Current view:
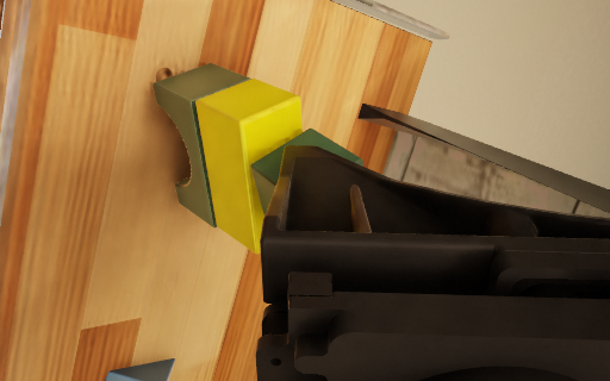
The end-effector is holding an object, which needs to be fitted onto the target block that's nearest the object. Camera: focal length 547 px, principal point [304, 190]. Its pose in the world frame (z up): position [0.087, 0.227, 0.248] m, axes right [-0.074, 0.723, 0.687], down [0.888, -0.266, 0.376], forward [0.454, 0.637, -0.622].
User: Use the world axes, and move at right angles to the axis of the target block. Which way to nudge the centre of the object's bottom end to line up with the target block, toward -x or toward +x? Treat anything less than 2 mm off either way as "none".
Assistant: +x
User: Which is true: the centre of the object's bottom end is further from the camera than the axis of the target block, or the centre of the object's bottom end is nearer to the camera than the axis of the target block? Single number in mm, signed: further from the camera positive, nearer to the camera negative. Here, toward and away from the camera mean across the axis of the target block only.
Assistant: 0
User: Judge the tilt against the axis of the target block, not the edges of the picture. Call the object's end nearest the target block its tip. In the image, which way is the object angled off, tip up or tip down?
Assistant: Tip up
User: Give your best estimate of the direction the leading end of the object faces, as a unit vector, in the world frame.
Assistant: [-0.08, 0.07, -0.99]
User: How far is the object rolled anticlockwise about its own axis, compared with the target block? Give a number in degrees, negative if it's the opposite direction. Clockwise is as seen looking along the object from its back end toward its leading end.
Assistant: +10
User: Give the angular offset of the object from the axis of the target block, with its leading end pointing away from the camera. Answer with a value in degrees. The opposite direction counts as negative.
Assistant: +1
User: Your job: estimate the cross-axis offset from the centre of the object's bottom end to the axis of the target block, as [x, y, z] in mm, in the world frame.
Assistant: [2.5, -2.2, 0.0]
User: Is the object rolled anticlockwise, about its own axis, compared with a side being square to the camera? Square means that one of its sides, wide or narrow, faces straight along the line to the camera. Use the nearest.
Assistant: No
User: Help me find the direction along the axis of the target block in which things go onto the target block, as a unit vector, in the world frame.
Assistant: [0.00, 0.00, -1.00]
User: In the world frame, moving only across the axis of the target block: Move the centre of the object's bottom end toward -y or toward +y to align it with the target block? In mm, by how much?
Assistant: -y, 2 mm
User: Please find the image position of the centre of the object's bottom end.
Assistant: [287, 173]
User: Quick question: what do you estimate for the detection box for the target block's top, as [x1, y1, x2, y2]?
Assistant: [240, 95, 309, 256]
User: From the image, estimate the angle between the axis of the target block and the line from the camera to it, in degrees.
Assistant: 49°
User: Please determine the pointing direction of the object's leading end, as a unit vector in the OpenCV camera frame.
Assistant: [-0.63, -0.46, 0.63]
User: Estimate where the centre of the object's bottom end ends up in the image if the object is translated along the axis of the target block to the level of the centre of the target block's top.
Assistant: [283, 172]
